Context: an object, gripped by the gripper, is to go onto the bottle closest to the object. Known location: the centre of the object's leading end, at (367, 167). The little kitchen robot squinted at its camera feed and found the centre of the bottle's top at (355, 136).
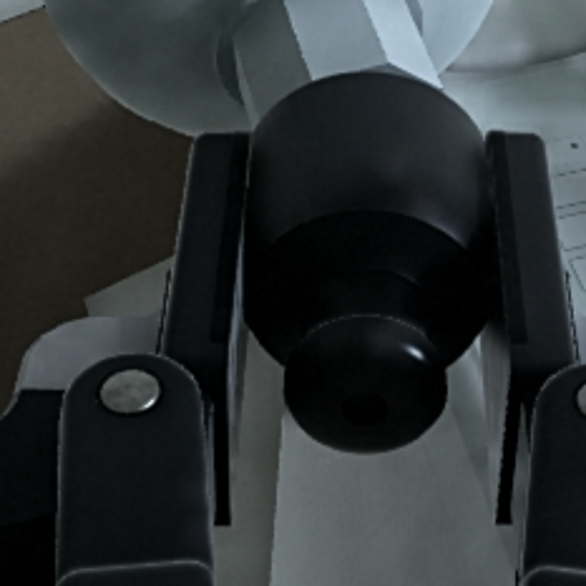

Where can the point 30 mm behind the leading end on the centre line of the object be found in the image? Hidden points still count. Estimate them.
(365, 358)

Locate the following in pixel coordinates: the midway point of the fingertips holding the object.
(366, 194)

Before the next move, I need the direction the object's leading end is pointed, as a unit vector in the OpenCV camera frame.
[-0.01, -0.54, 0.84]

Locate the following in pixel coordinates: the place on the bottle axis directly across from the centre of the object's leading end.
(367, 167)

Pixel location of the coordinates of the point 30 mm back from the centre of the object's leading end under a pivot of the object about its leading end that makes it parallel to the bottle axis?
(447, 383)

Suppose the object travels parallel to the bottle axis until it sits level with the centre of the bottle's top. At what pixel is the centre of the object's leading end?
(355, 136)

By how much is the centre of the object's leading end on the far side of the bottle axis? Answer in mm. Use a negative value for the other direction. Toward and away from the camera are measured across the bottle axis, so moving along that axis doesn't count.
0

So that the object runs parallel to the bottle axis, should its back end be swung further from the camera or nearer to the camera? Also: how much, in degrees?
Further, 13.6°
